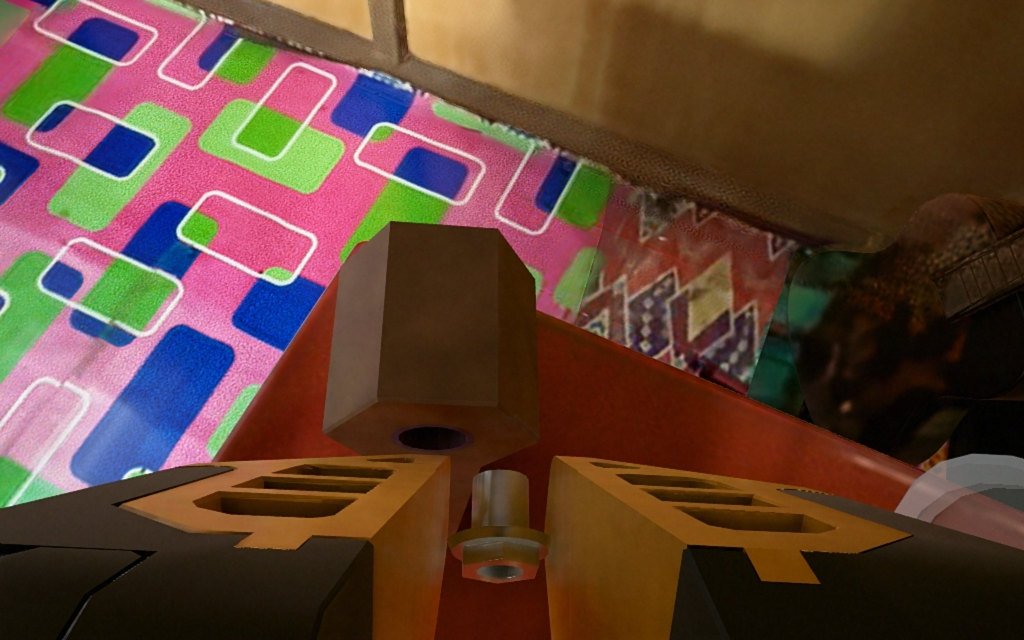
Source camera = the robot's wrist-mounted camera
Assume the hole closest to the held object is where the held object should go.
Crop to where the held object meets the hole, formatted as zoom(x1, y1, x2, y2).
zoom(290, 260, 670, 640)
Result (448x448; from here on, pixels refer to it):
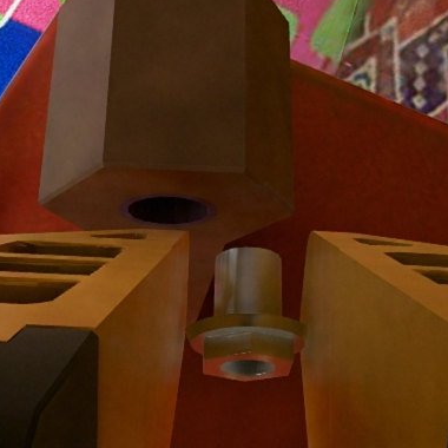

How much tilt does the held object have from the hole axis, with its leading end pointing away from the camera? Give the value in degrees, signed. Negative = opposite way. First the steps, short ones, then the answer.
Leading end at (248, 259)
10 mm back along its center line: (247, 342)
If it were straight, that would be at (248, 344)
The difference has a component of 1.7 px toward the camera
At about 1.89 px/mm, that's 1.7 / 1.89 = 0.9 mm
Its rear end leans asin(0.9 / 10) = 5° that way, so its leading end points away from the camera
So: 5

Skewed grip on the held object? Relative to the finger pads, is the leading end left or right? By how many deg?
2° left

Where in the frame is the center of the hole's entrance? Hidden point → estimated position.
(168, 210)

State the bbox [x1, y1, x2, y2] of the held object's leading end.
[215, 247, 280, 271]

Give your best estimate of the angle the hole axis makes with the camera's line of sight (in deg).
70

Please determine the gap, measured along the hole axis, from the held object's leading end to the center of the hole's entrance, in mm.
6.1

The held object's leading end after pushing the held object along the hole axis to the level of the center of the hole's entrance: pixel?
(248, 211)

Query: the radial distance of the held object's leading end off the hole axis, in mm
9.9
